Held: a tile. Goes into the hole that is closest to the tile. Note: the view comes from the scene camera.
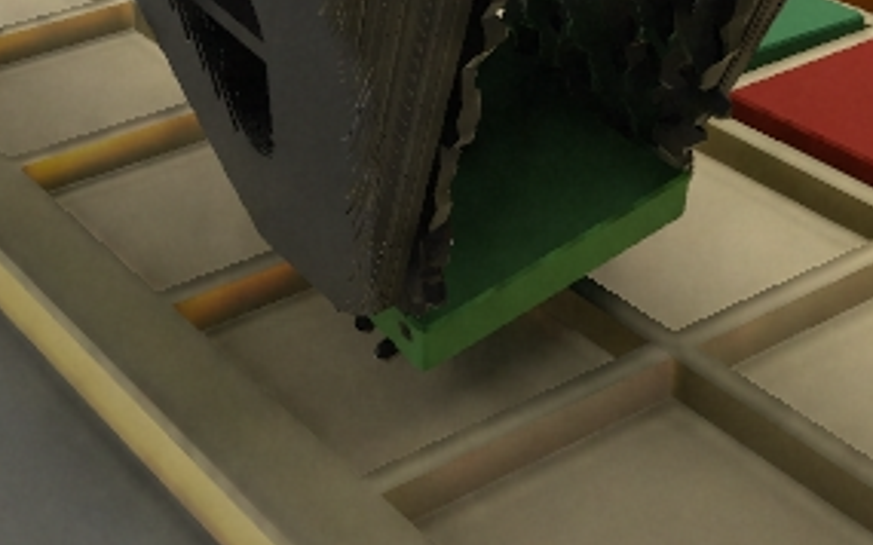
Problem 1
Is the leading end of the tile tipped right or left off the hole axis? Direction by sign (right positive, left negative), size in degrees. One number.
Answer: -2
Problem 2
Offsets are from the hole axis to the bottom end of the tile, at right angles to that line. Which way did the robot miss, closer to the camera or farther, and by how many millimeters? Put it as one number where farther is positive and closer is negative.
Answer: +3.1 mm
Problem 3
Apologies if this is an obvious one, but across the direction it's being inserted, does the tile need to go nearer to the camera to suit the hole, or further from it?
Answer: nearer
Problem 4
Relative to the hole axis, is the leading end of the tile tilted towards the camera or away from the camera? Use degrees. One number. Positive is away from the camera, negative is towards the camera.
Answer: +18
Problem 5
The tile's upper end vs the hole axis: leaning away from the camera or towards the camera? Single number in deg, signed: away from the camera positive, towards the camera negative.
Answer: -18
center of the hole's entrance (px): (404, 323)
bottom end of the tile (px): (451, 190)
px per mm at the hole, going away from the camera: 7.0
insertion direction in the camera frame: [0.04, 0.93, 0.37]
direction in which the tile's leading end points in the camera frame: [0.02, 0.78, 0.63]
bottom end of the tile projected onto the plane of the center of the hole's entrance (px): (452, 302)
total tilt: 18°
